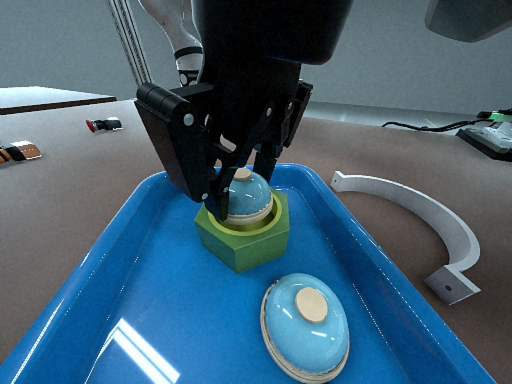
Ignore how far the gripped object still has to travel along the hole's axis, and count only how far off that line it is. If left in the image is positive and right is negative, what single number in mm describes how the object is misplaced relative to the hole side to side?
+3.0 mm
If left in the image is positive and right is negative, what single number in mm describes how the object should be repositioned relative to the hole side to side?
-3.0 mm
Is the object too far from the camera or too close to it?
Too far from the camera, by 3.4 mm.
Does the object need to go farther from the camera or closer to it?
Closer to the camera, by 3.4 mm.
